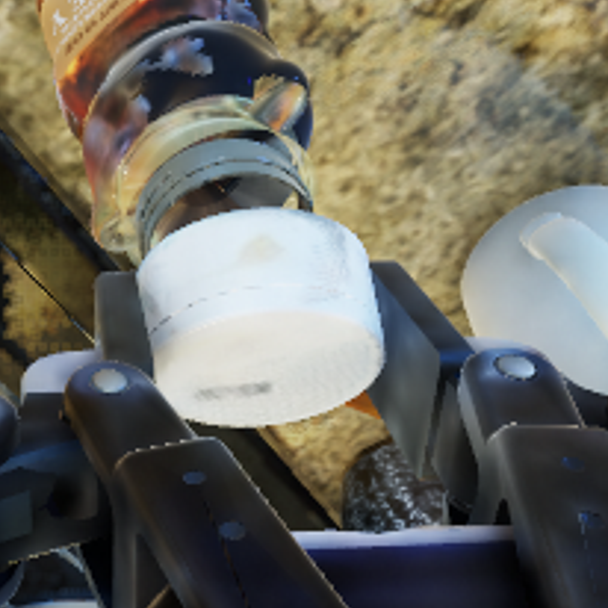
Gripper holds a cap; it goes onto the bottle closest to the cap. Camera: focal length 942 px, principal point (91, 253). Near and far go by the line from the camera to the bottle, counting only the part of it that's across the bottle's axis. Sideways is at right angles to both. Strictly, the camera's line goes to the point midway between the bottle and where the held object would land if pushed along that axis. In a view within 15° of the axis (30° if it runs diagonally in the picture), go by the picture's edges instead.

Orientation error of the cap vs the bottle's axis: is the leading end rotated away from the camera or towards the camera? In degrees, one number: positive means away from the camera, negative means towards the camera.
-13
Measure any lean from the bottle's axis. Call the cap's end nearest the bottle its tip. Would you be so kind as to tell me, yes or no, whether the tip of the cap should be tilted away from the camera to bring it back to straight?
Yes
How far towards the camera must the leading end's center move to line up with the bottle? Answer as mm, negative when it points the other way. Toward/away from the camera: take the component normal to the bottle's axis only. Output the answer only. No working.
-2.9
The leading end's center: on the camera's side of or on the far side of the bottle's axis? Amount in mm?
2.9 mm to the camera's side
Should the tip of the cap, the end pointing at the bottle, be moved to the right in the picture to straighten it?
No
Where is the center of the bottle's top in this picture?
(231, 245)
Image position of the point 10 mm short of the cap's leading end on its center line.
(256, 328)
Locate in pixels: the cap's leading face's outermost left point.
(138, 303)
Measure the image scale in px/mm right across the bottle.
5.3
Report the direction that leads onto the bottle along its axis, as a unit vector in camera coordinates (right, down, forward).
[-0.11, -0.61, 0.79]
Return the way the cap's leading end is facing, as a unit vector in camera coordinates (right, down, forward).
[-0.03, -0.80, 0.60]
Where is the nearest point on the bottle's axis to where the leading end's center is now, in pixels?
(249, 293)
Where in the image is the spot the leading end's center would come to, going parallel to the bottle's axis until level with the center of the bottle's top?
(230, 232)
